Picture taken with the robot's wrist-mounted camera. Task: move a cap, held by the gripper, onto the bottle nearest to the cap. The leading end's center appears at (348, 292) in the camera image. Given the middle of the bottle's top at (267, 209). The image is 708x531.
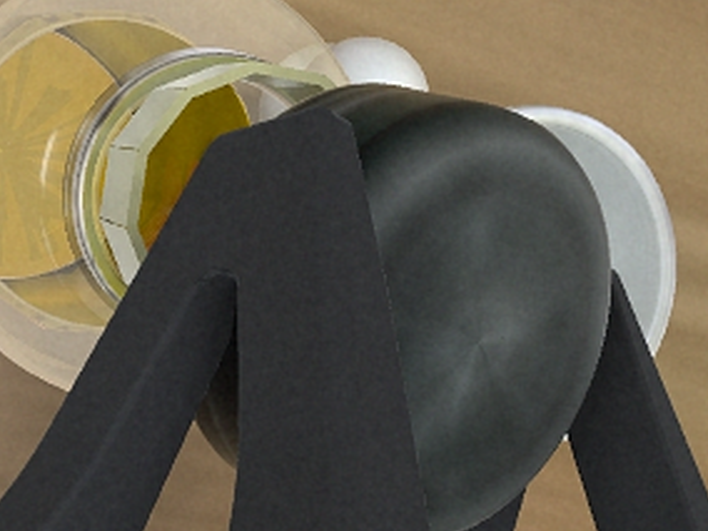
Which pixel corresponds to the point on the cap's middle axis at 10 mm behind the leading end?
(416, 318)
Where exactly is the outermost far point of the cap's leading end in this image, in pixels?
(482, 324)
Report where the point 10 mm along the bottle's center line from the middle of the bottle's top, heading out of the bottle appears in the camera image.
(297, 215)
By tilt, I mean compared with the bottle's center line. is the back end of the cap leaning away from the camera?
yes
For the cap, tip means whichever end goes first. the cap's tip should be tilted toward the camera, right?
no
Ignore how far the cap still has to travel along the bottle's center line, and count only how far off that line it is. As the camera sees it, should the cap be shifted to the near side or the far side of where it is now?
the far side
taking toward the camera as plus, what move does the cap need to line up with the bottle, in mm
-1 mm
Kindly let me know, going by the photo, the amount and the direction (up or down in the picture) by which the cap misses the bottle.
Down, 7 mm
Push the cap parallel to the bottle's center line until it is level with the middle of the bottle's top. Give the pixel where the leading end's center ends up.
(244, 257)
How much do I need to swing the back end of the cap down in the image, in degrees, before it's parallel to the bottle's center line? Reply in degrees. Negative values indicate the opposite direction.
-2
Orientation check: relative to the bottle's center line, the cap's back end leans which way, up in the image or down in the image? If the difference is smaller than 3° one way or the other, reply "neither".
neither
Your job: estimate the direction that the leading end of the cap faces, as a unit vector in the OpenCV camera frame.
[-0.60, -0.24, 0.76]
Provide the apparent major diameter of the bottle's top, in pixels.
288
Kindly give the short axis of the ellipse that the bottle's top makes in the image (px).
268
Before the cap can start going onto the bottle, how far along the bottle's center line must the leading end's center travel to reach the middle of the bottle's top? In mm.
32 mm
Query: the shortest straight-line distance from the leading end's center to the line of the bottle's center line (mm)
7
